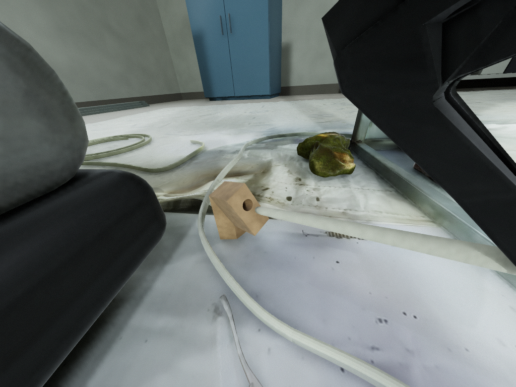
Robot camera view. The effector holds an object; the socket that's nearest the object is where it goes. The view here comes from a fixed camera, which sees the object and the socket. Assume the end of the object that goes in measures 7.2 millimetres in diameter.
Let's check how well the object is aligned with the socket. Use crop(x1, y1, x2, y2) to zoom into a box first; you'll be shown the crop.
crop(200, 150, 300, 250)
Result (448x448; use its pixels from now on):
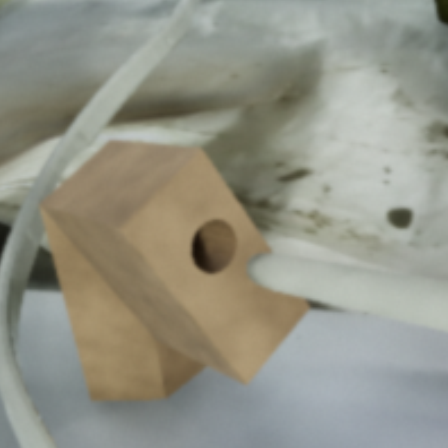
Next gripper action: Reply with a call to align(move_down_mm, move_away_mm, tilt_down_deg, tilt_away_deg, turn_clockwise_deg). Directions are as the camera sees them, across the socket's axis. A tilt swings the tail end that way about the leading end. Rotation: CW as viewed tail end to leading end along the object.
align(-1.7, -9.7, 3, 2, 0)
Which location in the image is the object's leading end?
(253, 266)
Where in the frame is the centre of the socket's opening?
(214, 246)
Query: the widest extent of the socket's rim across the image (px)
56
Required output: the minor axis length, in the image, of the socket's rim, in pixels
44
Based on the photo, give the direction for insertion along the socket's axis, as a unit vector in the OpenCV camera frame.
[-0.61, -0.10, 0.79]
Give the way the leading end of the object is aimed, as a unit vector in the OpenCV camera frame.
[-0.60, -0.04, 0.80]
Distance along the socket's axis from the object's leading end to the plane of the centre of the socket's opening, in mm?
1 mm
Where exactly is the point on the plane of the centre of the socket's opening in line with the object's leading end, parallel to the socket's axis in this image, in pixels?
(250, 266)
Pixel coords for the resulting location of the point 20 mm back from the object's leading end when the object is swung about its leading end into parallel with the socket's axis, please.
(321, 287)
